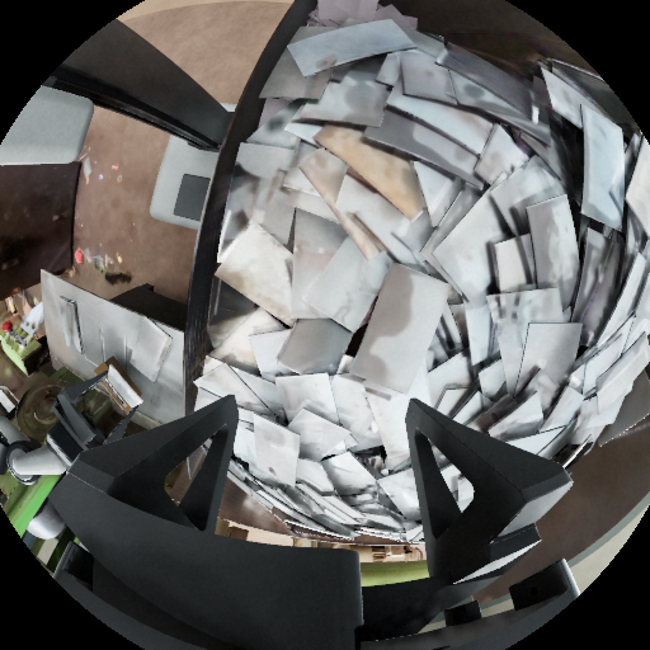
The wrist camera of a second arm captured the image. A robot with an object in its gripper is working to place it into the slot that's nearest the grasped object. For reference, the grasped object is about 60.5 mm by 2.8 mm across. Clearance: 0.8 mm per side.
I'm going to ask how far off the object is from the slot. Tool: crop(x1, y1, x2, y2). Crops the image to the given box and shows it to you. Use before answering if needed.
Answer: crop(80, 330, 210, 460)
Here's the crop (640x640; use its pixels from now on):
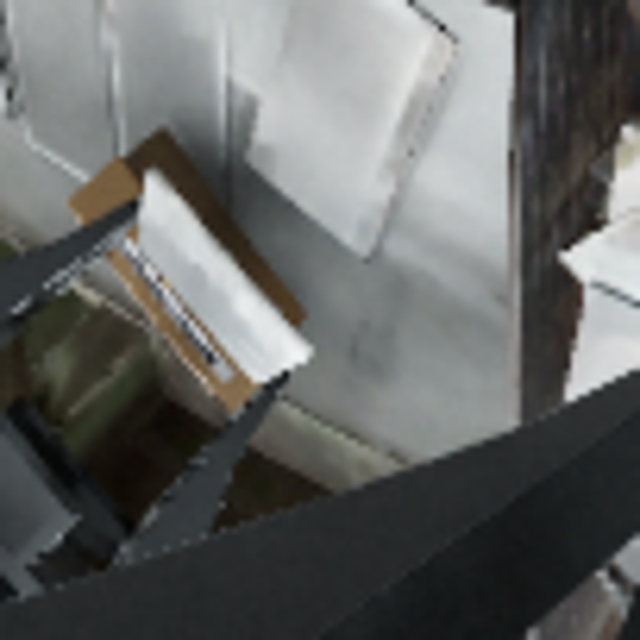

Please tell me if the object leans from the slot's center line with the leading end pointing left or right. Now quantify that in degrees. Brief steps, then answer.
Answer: Leading end at x=198, y=312
50 mm back along its center line: x=209, y=294
If it were straight, that would be at x=211, y=316
The difference has a component of 3.6 px left
At about 3.2 px/mm, that's 3.6 / 3.2 = 1.1 mm
Its tail end leans asin(1.1 / 50) = 1° that way, so its leading end points right
So: right, 1°

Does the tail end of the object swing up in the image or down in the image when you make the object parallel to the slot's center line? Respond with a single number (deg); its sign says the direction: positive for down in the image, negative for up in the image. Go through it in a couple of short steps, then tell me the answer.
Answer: Leading end at x=198, y=312
50 mm back along its center line: x=209, y=294
If it were straight, that would be at x=211, y=316
The difference has a component of 21.4 px up in the image
At about 3.45 px/mm, that's 21.4 / 3.45 = 6.2 mm
Its tail end leans asin(6.2 / 50) = 7° that way, so its leading end points down in the image
So: 7

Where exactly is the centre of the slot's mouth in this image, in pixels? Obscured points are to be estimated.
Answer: x=166, y=300

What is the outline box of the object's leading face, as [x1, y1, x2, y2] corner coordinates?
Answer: [136, 239, 263, 384]

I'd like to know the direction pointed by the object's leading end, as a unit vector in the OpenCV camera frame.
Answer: [-0.74, 0.33, 0.58]

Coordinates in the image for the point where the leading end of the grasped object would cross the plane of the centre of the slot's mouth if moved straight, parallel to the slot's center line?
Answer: x=191, y=310
